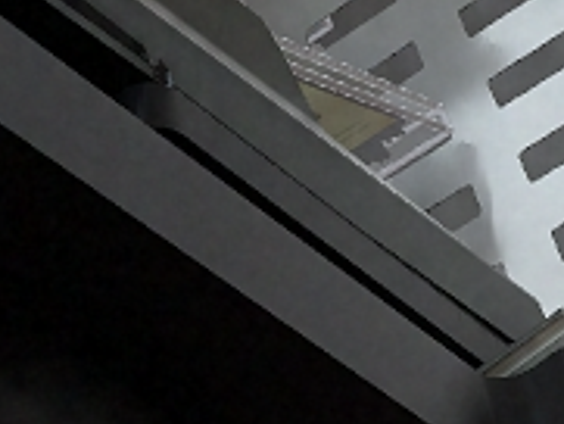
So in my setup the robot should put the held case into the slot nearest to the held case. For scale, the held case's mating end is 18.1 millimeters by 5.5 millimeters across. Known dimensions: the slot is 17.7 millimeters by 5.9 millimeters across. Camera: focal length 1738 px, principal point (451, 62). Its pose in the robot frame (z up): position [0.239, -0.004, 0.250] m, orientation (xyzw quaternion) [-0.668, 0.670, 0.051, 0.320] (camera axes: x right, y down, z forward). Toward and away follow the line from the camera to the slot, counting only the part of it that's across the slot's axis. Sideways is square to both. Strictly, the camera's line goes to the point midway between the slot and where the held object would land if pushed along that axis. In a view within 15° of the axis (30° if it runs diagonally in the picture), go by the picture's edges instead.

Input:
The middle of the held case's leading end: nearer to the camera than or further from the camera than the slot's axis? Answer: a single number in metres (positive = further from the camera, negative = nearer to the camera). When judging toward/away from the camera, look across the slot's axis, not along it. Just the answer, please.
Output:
-0.004
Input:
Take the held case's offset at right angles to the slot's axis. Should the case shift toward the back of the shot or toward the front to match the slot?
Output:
Toward the back
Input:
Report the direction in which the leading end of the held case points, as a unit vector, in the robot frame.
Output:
[0.14, 0.01, -0.99]
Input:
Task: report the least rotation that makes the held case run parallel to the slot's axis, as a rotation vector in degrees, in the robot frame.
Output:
[-1, 8, 0]
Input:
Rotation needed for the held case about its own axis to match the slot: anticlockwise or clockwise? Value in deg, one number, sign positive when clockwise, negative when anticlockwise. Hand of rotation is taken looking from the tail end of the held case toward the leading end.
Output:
-2
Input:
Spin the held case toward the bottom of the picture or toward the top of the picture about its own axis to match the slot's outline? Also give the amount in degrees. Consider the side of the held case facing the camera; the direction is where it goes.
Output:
2° up
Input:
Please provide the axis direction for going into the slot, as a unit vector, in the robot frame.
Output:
[0.00, 0.00, -1.00]
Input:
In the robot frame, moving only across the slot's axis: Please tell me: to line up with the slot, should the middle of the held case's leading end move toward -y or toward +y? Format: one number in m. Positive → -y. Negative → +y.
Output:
-0.004
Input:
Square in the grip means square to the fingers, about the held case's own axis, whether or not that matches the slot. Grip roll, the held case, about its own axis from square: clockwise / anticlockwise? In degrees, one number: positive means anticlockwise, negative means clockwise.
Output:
-7
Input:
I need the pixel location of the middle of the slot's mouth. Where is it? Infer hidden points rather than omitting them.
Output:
(402, 152)
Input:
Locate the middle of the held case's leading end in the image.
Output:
(403, 148)
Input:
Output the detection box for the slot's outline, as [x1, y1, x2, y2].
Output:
[351, 108, 454, 196]
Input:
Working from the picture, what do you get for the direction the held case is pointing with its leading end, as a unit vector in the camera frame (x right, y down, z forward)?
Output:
[0.49, 0.23, 0.84]
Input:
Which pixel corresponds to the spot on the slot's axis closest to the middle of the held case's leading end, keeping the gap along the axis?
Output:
(384, 142)
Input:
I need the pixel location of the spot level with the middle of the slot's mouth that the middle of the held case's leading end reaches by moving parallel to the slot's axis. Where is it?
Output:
(421, 158)
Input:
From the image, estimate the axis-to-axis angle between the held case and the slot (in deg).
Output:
8
